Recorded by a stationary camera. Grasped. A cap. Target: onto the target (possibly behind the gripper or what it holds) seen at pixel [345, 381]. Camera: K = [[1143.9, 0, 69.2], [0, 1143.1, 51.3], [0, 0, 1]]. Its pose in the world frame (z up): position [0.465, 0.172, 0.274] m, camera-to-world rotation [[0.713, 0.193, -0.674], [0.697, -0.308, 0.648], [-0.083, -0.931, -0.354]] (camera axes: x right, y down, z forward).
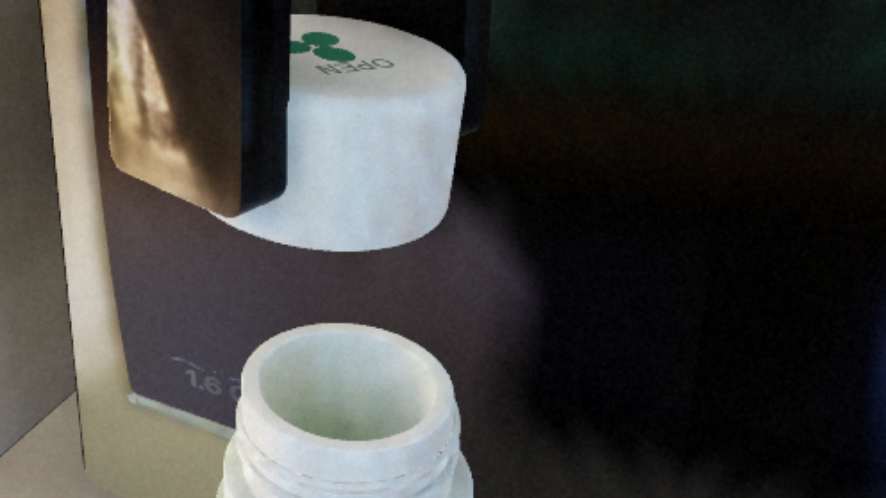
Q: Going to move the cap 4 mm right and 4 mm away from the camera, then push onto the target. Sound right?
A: No. That move goes the wrong way. Tilt the cap's rear end 6 deg left and 2 deg toward the camera, pivoting on its leading end. Shift the cap 4 mm right and 4 mm toward the camera. Then guide it straight on.

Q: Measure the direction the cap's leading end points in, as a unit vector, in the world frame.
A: [-0.07, -0.09, -0.99]

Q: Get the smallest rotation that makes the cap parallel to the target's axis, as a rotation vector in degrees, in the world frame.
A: [5, -4, 0]

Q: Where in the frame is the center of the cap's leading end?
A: (312, 191)

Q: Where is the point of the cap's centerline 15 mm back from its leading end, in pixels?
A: (326, 71)

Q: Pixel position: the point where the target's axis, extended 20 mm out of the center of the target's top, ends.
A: (345, 236)

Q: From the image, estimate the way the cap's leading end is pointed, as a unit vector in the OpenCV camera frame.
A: [-0.03, 0.94, 0.34]

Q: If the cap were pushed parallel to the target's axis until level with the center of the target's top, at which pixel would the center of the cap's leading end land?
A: (314, 359)

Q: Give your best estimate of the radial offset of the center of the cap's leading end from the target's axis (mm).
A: 6 mm
